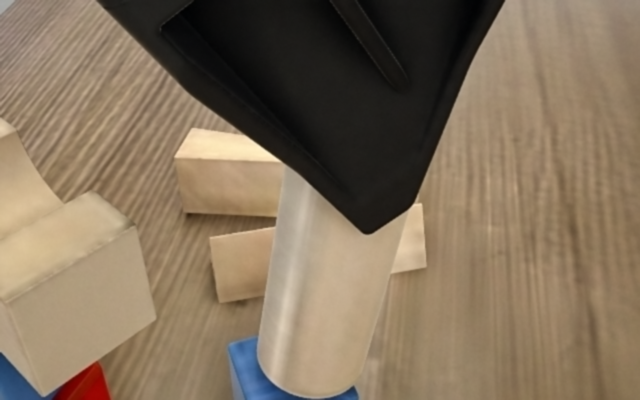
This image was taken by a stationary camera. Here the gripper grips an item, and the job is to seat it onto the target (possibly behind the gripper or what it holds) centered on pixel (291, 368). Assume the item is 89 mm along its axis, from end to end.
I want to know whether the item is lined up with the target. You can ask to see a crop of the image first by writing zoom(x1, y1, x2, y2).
zoom(120, 60, 460, 400)
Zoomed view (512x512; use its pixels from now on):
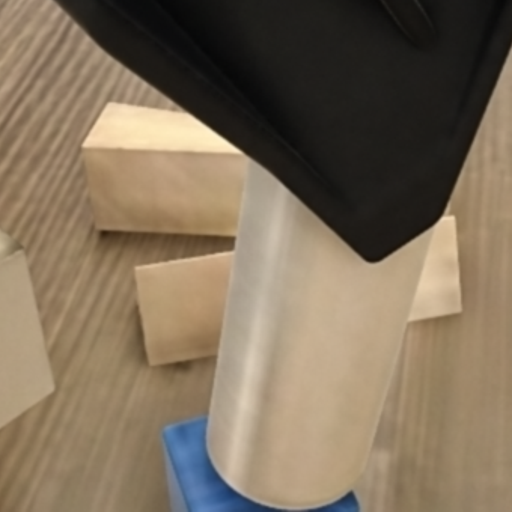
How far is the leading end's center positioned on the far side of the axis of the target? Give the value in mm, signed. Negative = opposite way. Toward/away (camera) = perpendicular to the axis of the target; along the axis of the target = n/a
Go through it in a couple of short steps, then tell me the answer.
Leading end at [287, 443], target at [258, 464]
Gap along the axis ≈ 4.1 mm
Pushed straight on, it lands at [287, 457]
Its miss has a component of 6.1 px away from the camera
Scale that way ≈ 4.51 px/mm
Offset = 6.1 / 4.51 = 1.4 mm
=> 1.4
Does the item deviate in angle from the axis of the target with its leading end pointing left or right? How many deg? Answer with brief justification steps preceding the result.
Leading end at [287, 443]
30 mm back along its center line: [313, 323]
If it were straight, that would be at [285, 326]
The difference has a component of 28.0 px right
At about 6.16 px/mm, that's 28.0 / 6.16 = 4.5 mm
Its back end leans asin(4.5 / 30) = 9° that way, so its leading end points left
=> 9° left
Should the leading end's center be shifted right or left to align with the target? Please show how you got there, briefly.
Leading end at [287, 443], target at [258, 464]
Gap along the axis ≈ 4.1 mm
Pushed straight on, it lands at [287, 457]
Its miss has a component of 29.2 px right
Scale that way ≈ 5.54 px/mm
Offset = 29.2 / 5.54 = 5.3 mm
=> left
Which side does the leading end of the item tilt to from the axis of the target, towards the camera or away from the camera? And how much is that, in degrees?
2° towards
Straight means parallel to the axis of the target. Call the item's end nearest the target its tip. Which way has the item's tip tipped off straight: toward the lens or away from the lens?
Toward the lens, by 2°.
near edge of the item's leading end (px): [289, 510]
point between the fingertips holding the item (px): [368, 163]
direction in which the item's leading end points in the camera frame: [-0.15, 0.78, 0.61]
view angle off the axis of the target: 37°
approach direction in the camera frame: [0.00, 0.76, 0.65]
